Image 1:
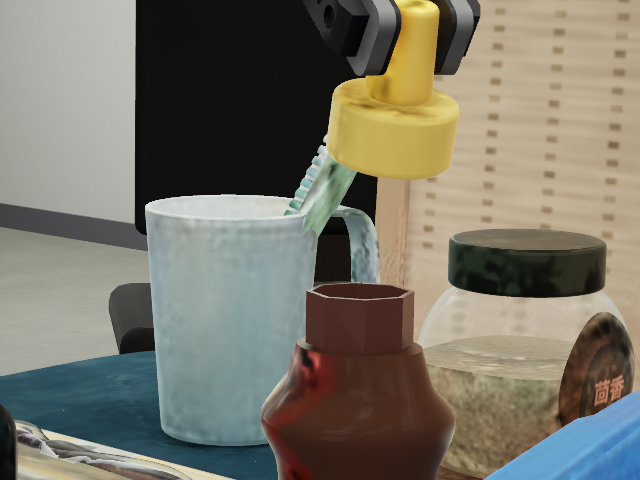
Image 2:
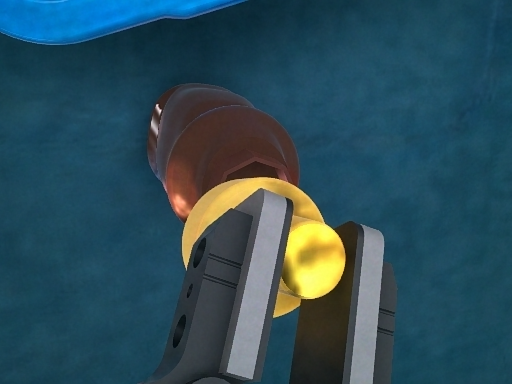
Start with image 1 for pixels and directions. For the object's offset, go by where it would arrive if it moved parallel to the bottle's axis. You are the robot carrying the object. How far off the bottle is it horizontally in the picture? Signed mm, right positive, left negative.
+7 mm
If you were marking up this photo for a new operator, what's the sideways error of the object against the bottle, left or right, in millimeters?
Right, 7 mm
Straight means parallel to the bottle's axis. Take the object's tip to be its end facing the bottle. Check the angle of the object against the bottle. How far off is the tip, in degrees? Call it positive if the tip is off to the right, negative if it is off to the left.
-6.6°
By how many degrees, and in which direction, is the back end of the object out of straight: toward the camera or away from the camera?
13.9°, toward the camera
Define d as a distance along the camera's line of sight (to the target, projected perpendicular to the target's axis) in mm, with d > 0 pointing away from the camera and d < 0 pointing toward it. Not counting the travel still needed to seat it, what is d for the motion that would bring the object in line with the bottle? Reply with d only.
-11
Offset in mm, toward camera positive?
-11 mm
